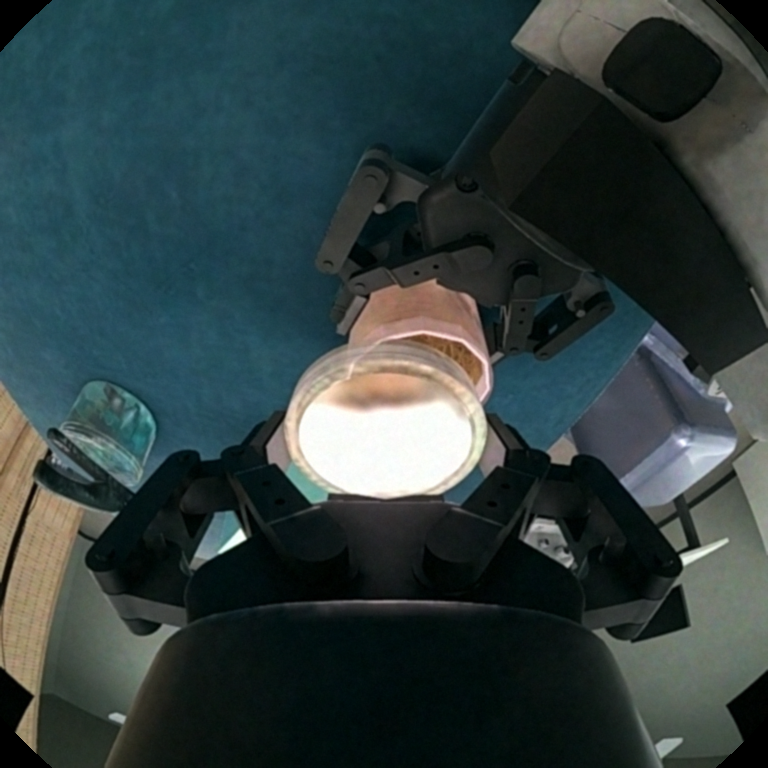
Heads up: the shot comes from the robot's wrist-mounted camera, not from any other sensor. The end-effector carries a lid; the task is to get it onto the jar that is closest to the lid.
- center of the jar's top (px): (416, 389)
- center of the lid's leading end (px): (385, 422)
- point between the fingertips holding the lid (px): (385, 428)
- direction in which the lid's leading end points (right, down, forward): [0.01, -0.58, 0.81]
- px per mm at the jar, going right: 1.9
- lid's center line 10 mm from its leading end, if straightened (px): (385, 441)
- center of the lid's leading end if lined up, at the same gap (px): (419, 436)
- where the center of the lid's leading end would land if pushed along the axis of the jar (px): (385, 375)
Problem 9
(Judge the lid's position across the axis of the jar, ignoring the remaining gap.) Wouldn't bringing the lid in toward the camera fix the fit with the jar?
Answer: No
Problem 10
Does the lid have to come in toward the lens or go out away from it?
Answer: out
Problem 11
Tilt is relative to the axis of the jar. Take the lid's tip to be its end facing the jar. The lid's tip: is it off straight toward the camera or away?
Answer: Away, by 11°.
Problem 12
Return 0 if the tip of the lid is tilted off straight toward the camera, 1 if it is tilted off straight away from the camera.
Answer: 1
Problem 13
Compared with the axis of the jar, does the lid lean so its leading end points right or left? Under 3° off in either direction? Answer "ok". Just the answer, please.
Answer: ok
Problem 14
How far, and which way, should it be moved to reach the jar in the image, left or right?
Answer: 15.0 mm right
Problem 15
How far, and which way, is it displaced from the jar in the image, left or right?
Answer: 15.0 mm left
